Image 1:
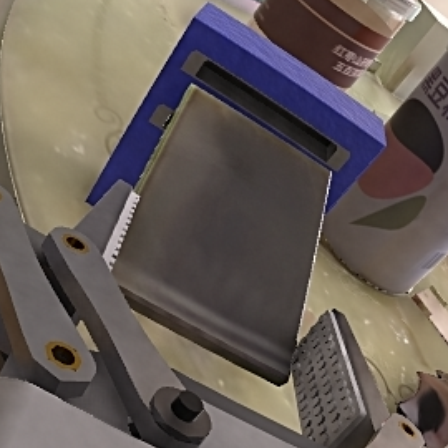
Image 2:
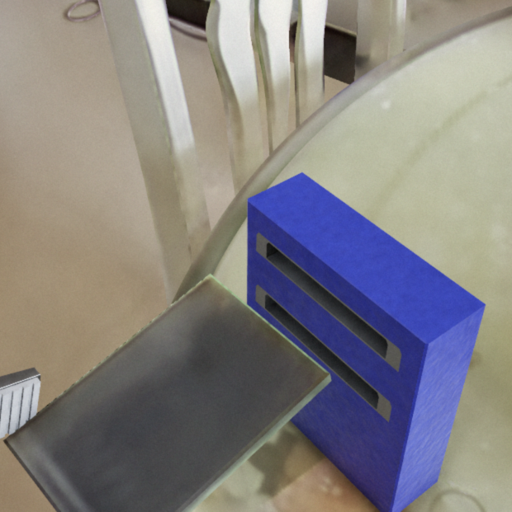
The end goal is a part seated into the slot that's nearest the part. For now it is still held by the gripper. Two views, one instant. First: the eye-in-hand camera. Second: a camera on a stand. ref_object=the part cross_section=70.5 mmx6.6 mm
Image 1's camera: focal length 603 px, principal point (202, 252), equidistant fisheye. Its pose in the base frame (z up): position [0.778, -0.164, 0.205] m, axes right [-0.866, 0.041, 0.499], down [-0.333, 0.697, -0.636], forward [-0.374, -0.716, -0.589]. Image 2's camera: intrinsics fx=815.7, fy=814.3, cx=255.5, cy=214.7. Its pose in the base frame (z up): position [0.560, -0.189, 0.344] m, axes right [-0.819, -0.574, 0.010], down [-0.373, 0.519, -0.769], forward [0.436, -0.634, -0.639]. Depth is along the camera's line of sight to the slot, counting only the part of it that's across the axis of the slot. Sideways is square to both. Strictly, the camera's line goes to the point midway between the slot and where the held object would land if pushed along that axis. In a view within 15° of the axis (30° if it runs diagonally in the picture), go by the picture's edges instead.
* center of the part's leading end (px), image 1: (261, 131)
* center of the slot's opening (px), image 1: (268, 111)
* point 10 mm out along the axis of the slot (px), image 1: (265, 119)
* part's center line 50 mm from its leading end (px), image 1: (233, 213)
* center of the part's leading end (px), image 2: (267, 323)
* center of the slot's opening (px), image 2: (322, 296)
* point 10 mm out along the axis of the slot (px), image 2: (304, 307)
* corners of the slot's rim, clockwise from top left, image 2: (266, 240), (388, 341), (385, 359), (266, 257)
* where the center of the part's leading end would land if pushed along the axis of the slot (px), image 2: (321, 291)
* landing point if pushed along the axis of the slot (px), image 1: (268, 106)
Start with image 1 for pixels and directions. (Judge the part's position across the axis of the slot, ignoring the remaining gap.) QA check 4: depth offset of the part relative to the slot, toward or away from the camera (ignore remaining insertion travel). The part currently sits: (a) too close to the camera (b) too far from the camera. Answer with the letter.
a
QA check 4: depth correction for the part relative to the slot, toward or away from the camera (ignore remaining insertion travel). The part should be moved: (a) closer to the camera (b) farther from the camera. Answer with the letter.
b
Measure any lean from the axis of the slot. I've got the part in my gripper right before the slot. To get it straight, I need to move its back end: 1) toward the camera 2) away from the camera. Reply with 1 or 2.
1
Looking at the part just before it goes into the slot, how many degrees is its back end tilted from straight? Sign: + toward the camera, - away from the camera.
-13°
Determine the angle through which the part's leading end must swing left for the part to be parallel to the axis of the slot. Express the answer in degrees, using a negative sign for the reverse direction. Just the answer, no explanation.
1
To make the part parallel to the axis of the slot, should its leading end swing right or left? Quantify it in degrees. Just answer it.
left, 1 degree
